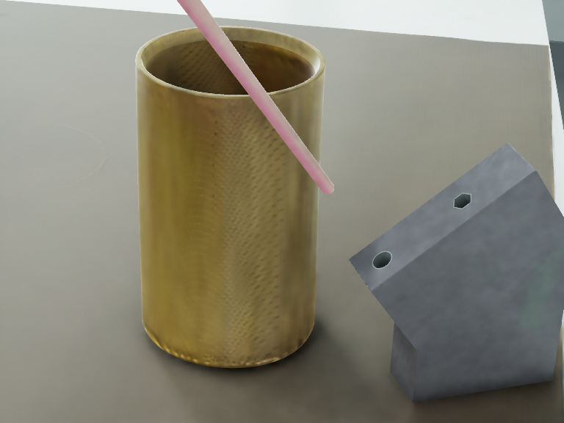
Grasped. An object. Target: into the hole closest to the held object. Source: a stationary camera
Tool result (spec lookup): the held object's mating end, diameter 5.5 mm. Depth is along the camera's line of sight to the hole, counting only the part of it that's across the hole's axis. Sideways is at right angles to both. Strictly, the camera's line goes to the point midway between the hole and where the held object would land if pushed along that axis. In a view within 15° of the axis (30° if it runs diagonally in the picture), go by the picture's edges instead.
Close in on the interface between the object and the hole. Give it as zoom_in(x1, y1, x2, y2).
zoom_in(290, 140, 460, 310)
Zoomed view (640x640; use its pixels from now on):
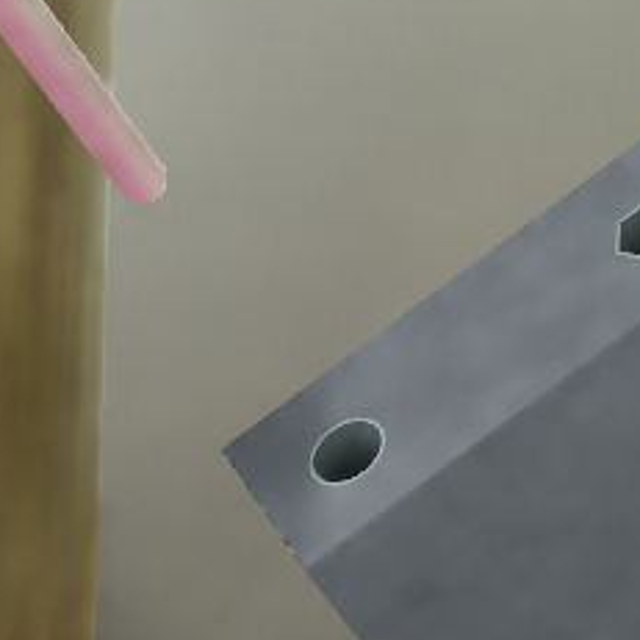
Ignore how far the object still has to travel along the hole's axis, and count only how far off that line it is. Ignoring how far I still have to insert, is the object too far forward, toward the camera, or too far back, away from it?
It's too far back.
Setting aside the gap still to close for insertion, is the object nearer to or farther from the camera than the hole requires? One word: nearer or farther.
farther
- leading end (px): (150, 191)
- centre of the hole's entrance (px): (347, 451)
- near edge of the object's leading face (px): (159, 203)
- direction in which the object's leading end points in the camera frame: [0.50, 0.63, 0.59]
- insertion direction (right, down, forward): [0.50, 0.62, 0.61]
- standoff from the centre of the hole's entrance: 42.3 mm
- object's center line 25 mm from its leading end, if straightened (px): (33, 34)
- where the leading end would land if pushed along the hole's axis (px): (334, 436)
